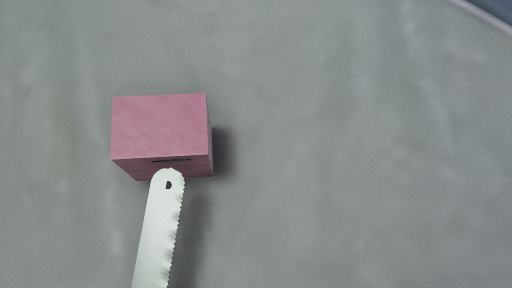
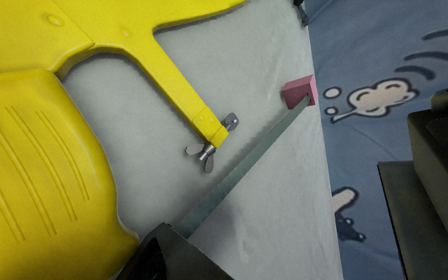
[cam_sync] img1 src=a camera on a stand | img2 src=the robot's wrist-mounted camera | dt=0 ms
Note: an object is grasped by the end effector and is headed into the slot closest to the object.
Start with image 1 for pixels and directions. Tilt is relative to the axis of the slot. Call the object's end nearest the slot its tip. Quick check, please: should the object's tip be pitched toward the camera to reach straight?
No

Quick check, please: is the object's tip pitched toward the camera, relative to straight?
Yes

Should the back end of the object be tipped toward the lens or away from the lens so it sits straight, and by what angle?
Toward the lens, 8.5°

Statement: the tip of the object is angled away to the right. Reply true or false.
true

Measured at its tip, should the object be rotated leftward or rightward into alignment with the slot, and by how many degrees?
Leftward, 10.2°

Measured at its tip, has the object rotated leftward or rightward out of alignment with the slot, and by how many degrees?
Rightward, 10.2°
